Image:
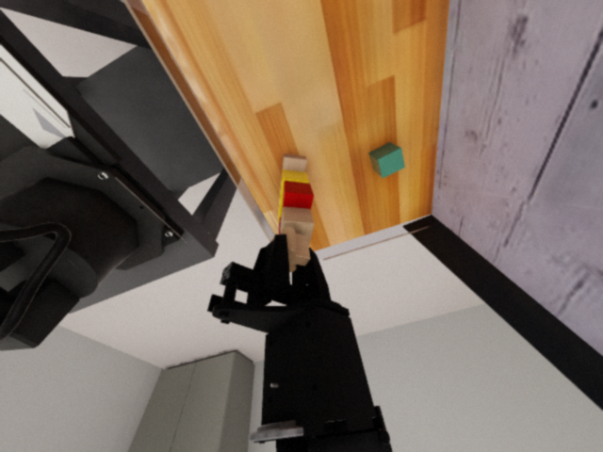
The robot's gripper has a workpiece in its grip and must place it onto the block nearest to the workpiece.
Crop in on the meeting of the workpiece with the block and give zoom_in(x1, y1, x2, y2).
zoom_in(230, 180, 330, 280)
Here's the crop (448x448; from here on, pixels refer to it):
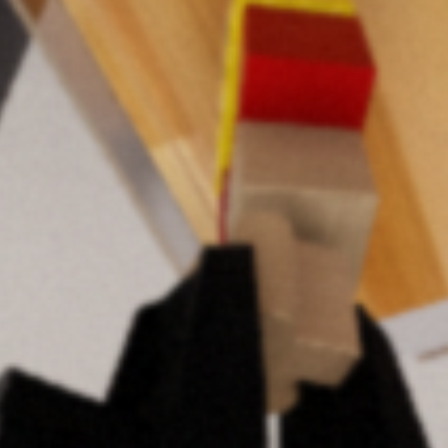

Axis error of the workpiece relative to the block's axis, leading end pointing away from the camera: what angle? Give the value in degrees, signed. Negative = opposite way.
-8

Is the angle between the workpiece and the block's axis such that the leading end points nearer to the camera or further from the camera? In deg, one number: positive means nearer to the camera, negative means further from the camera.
8

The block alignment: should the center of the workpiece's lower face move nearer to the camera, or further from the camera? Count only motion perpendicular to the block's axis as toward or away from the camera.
Further

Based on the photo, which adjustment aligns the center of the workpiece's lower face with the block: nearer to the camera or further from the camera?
Further

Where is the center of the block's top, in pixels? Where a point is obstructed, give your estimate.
(301, 248)

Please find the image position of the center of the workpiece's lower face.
(264, 265)

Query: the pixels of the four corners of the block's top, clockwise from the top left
(240, 188), (380, 199), (355, 301), (227, 294)

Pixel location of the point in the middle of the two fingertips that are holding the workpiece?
(266, 308)

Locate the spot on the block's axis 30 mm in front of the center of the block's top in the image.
(313, 348)

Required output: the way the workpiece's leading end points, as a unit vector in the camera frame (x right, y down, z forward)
[-0.07, -0.69, 0.72]

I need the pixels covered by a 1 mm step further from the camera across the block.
3.6

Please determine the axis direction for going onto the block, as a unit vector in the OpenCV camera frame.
[-0.09, -0.59, 0.80]

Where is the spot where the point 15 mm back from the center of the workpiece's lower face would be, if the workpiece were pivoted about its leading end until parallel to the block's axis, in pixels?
(267, 315)

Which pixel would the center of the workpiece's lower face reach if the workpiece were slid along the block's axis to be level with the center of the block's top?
(263, 241)
